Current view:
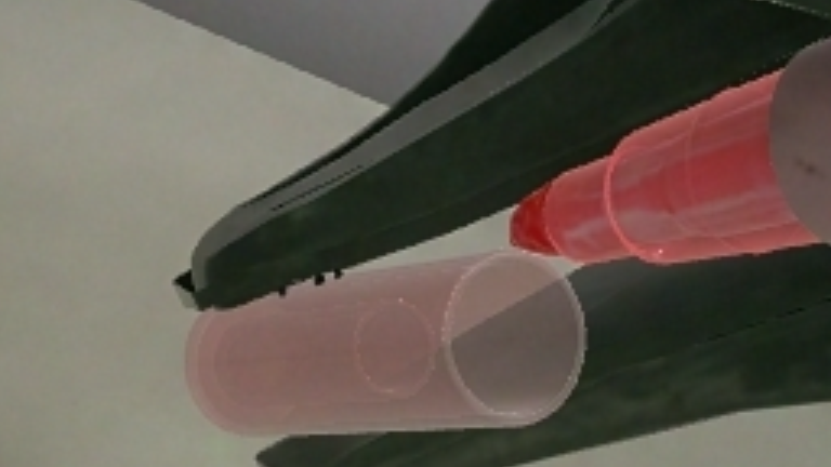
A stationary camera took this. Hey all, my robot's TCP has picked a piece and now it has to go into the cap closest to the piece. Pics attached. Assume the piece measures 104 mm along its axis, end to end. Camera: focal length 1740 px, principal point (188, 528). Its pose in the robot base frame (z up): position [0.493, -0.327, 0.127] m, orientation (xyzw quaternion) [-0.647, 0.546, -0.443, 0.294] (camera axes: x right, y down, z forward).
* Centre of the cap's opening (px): (515, 337)
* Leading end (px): (514, 231)

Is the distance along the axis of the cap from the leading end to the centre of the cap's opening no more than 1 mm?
No
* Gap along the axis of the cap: 5 mm
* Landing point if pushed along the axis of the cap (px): (471, 239)

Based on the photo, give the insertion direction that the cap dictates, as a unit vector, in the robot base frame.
[0.82, 0.34, -0.46]

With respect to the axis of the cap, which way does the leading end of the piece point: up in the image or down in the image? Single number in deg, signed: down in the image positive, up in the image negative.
3.7

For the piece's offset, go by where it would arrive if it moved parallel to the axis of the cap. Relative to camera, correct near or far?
Far

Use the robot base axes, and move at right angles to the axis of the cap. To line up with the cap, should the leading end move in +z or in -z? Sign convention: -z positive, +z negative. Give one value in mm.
6

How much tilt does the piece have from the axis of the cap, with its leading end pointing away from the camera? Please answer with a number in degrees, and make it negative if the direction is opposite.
-5.0

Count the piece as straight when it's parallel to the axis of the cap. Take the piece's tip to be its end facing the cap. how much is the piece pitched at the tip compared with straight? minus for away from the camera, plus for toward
+5.0°

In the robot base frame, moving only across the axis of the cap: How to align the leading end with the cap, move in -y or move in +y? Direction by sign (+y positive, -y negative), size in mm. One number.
-5

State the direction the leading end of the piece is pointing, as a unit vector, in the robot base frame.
[0.75, 0.38, -0.53]

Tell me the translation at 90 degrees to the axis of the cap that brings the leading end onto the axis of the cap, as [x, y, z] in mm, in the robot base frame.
[-1.2, -5.0, -5.7]
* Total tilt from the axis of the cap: 6.2°
